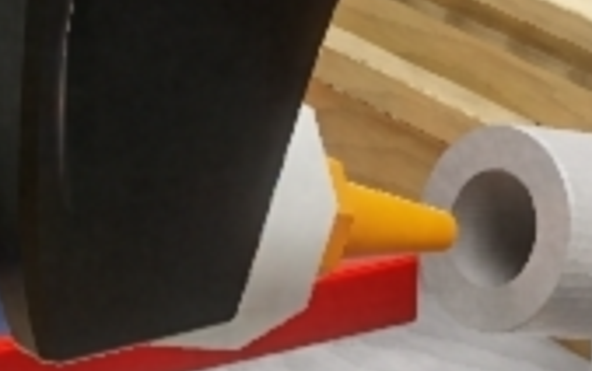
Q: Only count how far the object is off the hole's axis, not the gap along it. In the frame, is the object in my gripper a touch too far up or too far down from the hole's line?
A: down
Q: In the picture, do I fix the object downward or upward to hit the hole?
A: Fix it upward in the picture.
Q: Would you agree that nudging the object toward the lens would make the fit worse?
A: No
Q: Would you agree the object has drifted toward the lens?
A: No
